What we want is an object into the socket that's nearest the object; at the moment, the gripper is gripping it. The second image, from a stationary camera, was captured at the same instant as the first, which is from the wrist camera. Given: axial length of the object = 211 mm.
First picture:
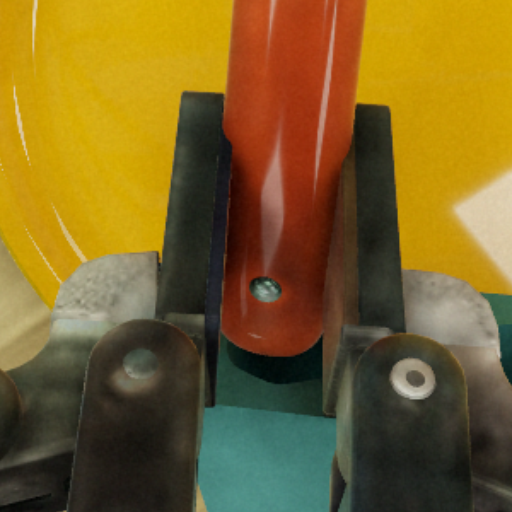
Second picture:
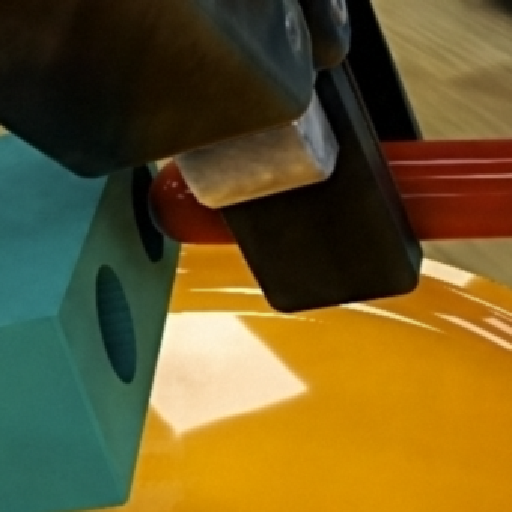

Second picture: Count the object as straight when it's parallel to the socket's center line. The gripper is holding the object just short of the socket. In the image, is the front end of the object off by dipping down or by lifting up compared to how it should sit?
up
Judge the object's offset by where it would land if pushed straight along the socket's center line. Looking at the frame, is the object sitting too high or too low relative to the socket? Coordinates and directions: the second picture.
Too high
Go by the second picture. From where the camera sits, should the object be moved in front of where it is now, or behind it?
in front
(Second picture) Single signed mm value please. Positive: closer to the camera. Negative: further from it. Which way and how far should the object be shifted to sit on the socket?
2.4
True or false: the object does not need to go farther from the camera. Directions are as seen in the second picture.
True
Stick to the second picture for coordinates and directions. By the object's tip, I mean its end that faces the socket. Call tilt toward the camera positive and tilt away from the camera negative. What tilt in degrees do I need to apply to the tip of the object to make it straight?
+5°
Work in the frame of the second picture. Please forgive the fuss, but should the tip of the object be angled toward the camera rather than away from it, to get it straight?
Yes
